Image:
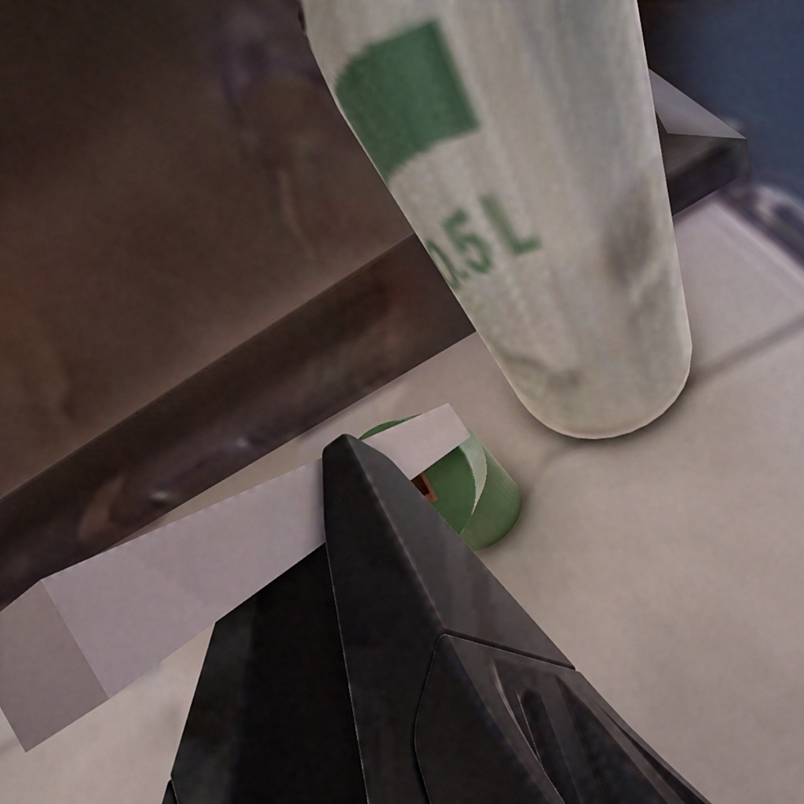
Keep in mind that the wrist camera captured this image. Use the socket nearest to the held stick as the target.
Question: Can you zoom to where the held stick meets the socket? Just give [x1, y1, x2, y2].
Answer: [290, 240, 600, 550]
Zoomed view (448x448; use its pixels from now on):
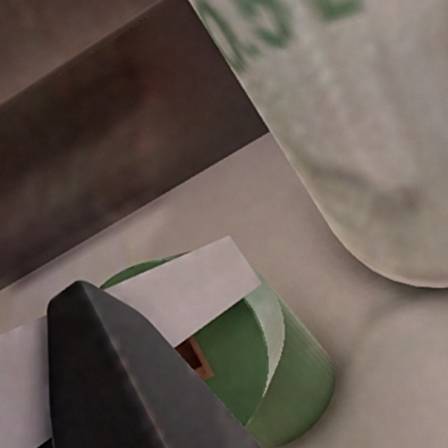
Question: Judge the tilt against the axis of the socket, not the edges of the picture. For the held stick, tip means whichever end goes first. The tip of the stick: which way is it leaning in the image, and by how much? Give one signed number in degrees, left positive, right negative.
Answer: -8°
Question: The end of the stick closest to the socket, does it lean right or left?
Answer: It leans right.
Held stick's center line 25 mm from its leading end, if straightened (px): [194, 289]
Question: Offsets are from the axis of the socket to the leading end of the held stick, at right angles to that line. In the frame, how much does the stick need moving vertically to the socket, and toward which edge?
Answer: 15.3 mm, toward the bottom edge
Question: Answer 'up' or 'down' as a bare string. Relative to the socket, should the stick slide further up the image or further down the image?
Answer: down
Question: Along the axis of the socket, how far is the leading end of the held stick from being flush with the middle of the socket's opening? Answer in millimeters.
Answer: Can't tell exactly when looking along the axis: about 4 to 20 mm. A look from the side would settle it.
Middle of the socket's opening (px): [166, 361]
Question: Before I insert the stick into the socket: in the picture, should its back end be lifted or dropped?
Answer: Lifted
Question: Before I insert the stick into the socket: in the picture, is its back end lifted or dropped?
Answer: Dropped
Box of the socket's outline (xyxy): [127, 322, 206, 400]
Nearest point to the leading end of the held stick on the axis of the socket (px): [155, 370]
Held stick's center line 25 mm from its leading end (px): [169, 306]
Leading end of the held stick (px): [220, 276]
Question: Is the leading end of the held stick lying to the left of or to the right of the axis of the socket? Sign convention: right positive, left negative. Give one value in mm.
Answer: 10.5
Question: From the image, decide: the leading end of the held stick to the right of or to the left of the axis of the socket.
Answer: Right
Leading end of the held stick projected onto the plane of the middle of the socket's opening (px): [228, 272]
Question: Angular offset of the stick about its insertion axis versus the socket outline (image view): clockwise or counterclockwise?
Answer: counterclockwise
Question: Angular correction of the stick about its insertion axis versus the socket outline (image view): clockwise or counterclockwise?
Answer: clockwise
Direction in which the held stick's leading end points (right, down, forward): [0.33, -0.11, 0.94]
